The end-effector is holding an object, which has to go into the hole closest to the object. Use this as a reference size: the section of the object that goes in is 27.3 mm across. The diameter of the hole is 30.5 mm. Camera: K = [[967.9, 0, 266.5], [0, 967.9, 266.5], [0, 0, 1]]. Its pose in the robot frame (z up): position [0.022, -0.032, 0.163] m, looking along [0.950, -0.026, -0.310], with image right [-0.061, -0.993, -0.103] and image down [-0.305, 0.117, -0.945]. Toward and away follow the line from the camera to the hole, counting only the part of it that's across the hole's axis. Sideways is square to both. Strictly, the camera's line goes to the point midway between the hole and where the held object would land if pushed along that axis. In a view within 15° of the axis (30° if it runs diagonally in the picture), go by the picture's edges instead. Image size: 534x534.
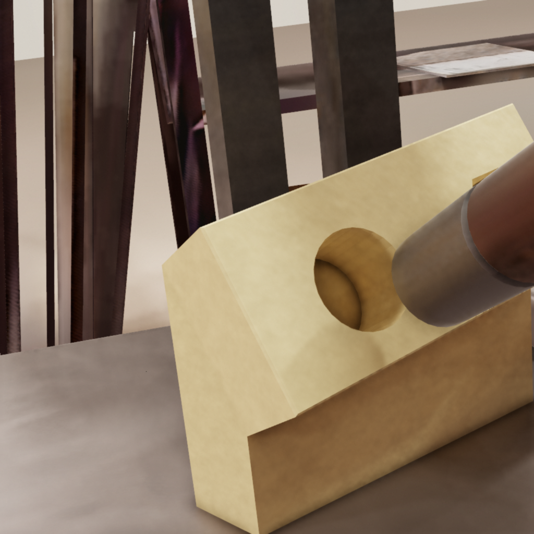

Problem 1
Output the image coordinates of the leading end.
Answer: x=431, y=281
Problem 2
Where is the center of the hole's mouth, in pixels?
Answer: x=362, y=278
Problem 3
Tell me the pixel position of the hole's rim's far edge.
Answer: x=401, y=257
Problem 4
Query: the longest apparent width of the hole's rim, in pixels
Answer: 110
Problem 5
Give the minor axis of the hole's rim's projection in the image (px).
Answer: 90
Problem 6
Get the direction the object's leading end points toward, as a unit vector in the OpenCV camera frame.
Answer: [-0.39, 0.35, 0.85]
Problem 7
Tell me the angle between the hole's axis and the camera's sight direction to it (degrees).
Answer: 34.6
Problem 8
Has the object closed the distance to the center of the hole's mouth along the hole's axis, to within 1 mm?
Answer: no
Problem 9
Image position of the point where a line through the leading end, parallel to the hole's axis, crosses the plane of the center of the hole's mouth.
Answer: x=396, y=300
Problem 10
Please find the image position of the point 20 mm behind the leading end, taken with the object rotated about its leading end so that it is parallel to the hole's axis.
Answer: x=476, y=258
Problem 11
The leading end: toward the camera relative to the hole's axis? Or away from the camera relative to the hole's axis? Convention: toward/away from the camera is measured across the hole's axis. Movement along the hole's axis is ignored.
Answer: away
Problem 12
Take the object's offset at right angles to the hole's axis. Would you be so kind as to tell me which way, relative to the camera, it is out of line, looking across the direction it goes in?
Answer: Away from the camera
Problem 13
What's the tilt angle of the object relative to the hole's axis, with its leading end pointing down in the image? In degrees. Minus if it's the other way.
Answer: 2.6
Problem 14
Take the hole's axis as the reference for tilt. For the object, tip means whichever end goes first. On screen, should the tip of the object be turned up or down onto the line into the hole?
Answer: up
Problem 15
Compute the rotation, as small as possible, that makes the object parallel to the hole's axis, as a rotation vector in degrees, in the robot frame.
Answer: [1, -3, 0]
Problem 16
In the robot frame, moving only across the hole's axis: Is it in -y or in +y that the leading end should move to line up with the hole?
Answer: +y
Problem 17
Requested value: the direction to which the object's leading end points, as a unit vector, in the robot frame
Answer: [0.73, 0.41, -0.55]
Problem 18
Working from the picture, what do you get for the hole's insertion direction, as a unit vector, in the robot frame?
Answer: [0.75, 0.41, -0.51]
